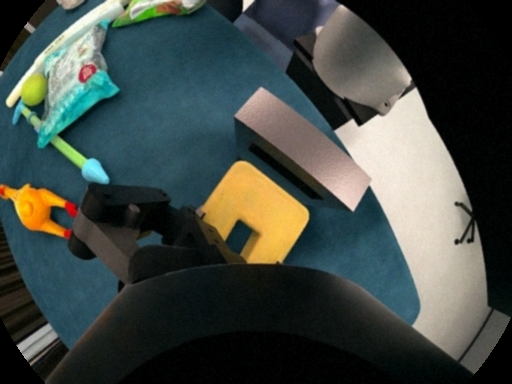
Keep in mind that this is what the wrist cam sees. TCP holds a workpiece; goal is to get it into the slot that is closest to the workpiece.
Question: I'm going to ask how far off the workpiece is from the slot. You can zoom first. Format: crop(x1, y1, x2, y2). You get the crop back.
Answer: crop(200, 90, 390, 280)
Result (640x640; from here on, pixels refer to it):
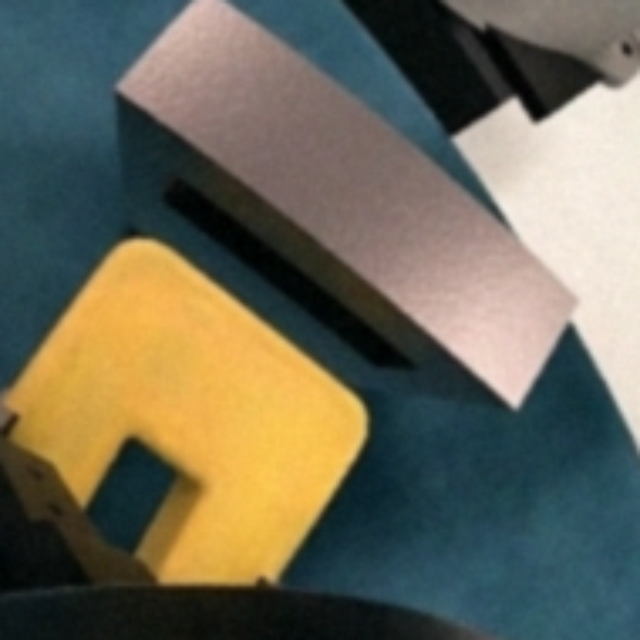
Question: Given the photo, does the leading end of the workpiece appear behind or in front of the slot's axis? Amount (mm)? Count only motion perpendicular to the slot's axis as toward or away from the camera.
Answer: Hard to tell from this view: probably between 6 mm in front and 9 mm behind. I'd look again from closer, or from another side.
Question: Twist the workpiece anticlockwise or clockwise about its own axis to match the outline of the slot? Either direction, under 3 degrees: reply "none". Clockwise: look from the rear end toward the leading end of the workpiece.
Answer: Anticlockwise
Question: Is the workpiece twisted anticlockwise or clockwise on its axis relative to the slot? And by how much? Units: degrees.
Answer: Clockwise, 4 degrees
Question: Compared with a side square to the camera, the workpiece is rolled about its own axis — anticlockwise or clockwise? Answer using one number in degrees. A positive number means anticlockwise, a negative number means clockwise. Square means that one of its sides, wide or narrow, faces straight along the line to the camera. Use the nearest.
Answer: -11
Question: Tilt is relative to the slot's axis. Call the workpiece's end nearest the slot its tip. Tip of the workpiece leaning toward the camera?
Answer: No
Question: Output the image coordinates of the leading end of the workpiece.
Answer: (247, 326)
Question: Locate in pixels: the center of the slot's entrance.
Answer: (284, 278)
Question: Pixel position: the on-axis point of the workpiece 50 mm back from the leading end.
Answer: (123, 499)
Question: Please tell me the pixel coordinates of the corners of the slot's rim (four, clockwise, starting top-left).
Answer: (168, 168), (422, 370), (375, 367), (161, 200)
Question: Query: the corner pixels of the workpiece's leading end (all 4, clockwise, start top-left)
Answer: (152, 231), (371, 405), (321, 401), (134, 256)
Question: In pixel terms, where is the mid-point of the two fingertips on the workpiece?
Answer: (113, 514)
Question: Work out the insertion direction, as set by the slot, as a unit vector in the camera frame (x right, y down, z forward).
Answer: [0.60, -0.80, 0.06]
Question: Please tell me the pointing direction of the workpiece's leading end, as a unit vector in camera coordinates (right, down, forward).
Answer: [0.58, -0.80, 0.16]
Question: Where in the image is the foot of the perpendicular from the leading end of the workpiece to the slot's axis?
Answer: (248, 327)
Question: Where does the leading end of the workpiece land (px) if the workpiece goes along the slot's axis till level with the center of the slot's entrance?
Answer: (284, 277)
